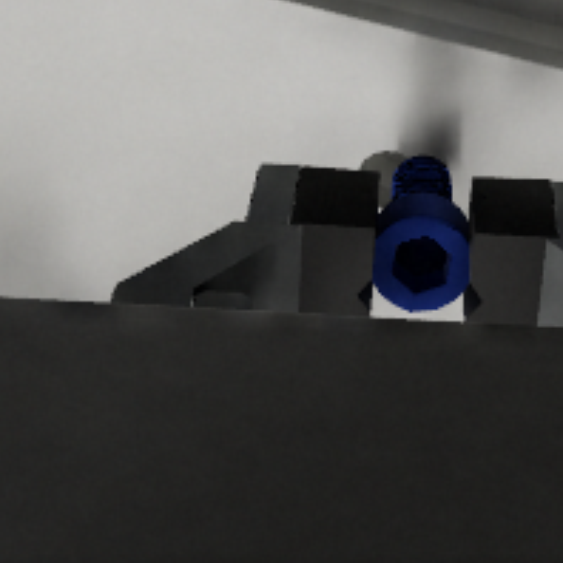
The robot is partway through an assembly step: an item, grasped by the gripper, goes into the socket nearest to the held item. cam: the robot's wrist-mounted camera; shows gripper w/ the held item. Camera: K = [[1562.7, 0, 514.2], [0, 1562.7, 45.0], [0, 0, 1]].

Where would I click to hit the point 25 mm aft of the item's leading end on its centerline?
(421, 253)

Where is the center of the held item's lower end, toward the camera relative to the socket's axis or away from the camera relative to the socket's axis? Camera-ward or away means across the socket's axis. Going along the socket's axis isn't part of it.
toward

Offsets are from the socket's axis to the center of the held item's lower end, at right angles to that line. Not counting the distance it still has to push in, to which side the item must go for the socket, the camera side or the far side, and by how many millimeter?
To the far side, 2.8 mm.

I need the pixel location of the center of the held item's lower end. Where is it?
(421, 181)

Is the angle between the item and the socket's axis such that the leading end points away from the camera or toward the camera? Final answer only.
away

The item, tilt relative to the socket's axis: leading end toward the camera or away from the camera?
away

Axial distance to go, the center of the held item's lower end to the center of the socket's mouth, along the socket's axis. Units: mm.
2.5 mm

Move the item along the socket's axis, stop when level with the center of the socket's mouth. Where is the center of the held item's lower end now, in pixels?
(424, 172)

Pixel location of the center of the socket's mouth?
(389, 180)

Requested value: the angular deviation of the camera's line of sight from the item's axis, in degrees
20°

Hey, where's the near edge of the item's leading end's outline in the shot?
(430, 154)

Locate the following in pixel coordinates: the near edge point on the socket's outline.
(398, 153)

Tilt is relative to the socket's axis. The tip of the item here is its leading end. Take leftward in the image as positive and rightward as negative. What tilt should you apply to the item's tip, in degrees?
-5°

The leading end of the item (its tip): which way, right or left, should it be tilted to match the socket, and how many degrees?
Right, 5°

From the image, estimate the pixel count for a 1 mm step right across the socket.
7.3

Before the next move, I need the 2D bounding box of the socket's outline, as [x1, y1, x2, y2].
[357, 151, 422, 209]

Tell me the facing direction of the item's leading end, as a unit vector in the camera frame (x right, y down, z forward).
[-0.05, -0.26, 0.96]
